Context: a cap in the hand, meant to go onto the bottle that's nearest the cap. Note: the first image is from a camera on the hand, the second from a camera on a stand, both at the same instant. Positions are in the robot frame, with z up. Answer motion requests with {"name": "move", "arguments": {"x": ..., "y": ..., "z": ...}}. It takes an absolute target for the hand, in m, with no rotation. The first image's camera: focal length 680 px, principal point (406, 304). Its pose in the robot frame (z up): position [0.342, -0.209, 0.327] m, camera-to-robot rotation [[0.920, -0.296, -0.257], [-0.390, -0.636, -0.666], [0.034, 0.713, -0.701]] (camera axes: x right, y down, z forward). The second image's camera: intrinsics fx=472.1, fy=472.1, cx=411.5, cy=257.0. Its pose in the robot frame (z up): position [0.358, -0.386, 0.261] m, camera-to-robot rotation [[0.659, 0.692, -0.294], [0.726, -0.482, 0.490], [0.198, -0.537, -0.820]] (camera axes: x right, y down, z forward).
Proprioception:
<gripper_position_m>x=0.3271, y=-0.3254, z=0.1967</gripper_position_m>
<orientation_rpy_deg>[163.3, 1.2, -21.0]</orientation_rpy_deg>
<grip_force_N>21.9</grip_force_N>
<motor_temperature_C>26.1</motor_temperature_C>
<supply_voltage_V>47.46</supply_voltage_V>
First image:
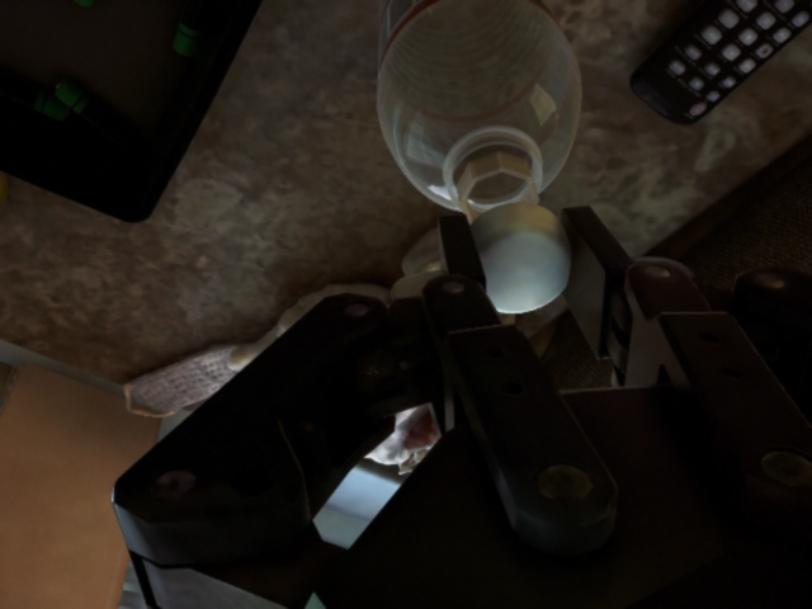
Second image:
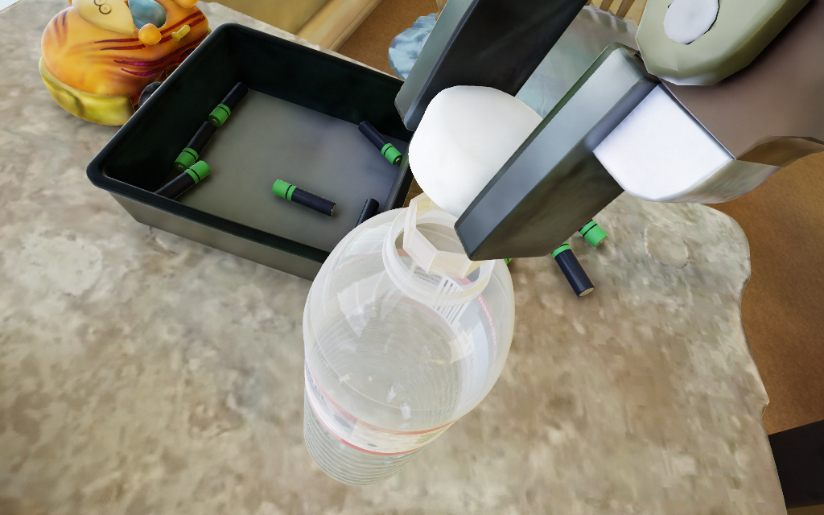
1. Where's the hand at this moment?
x=0.3271, y=-0.3254, z=0.1967

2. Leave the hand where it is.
{"name": "move", "arguments": {"x": 0.3271, "y": -0.3254, "z": 0.1967}}

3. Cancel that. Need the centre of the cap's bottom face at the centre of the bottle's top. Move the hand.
{"name": "move", "arguments": {"x": 0.3266, "y": -0.3237, "z": 0.1791}}

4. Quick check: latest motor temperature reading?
26.1 C
